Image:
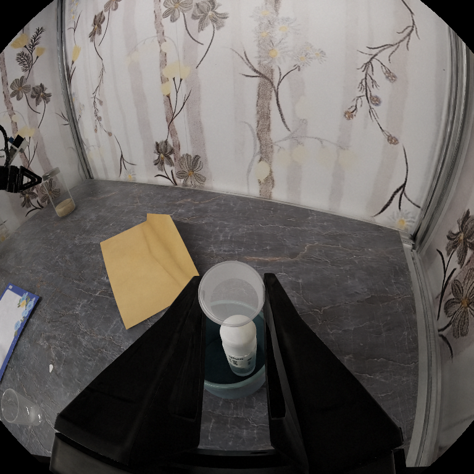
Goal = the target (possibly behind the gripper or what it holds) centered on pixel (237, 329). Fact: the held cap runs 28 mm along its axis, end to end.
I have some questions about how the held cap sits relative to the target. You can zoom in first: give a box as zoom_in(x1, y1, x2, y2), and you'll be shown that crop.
zoom_in(170, 220, 300, 350)
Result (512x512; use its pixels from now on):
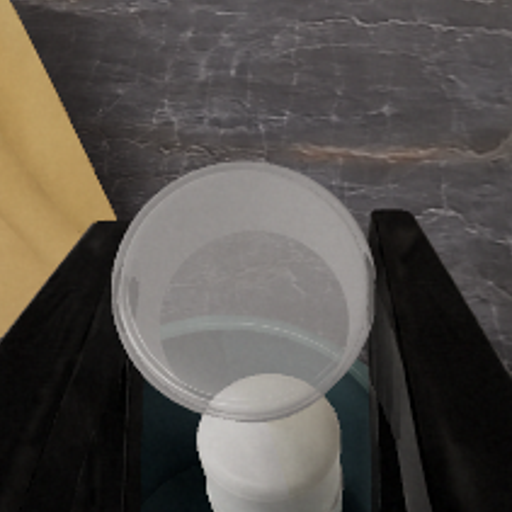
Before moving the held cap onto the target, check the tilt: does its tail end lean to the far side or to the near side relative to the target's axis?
near side
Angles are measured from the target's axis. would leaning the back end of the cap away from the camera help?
yes
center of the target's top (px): [265, 432]
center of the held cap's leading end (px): [253, 322]
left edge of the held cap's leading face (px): [153, 333]
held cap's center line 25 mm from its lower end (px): [243, 289]
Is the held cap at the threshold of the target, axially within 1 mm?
no
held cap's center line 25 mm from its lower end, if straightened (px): [237, 190]
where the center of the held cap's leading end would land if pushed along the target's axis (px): [267, 429]
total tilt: 26°
